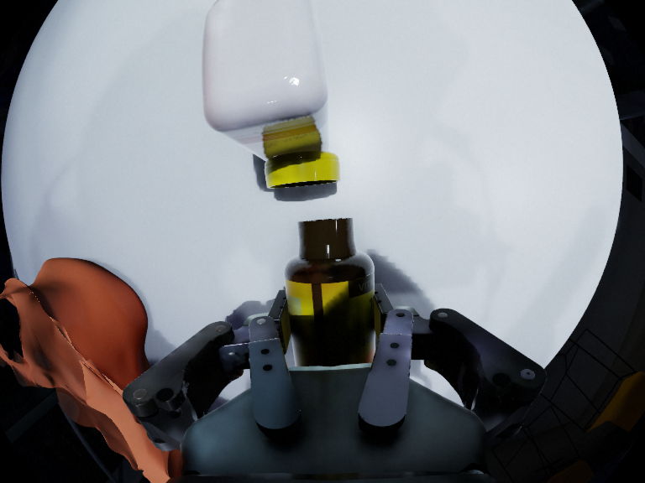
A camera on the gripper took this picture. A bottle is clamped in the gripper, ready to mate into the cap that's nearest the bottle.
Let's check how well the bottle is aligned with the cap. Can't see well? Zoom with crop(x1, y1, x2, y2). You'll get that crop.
crop(180, 140, 490, 450)
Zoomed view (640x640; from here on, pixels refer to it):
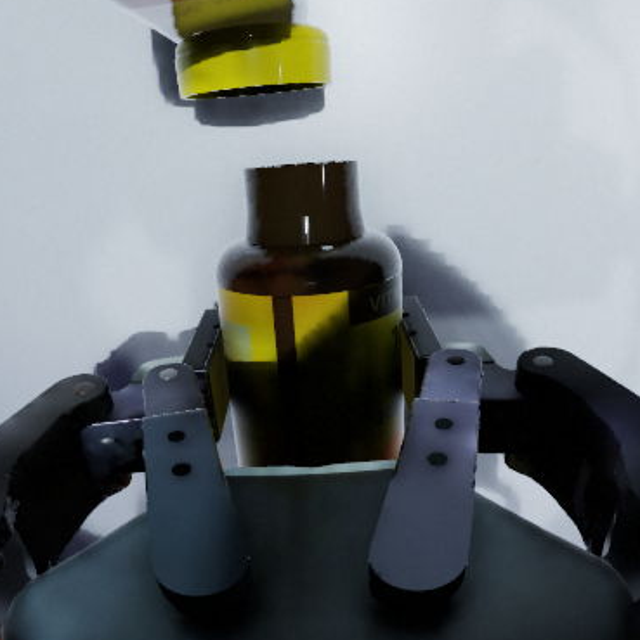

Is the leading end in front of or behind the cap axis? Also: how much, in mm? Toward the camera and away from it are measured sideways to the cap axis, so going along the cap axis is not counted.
Hard to tell from this view: probably between 17 mm in front and 10 mm behind. A closer look or another angle would help.

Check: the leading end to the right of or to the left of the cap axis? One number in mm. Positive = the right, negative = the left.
+10
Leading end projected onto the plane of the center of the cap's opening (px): [293, 87]

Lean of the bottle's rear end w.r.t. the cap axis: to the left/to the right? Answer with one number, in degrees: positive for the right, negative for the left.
-1
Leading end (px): [300, 163]

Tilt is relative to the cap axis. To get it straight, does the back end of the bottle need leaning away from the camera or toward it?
Away from the camera

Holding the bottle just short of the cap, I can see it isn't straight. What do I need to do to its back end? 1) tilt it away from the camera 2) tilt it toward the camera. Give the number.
1
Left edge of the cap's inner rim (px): [186, 98]
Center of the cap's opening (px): [256, 90]
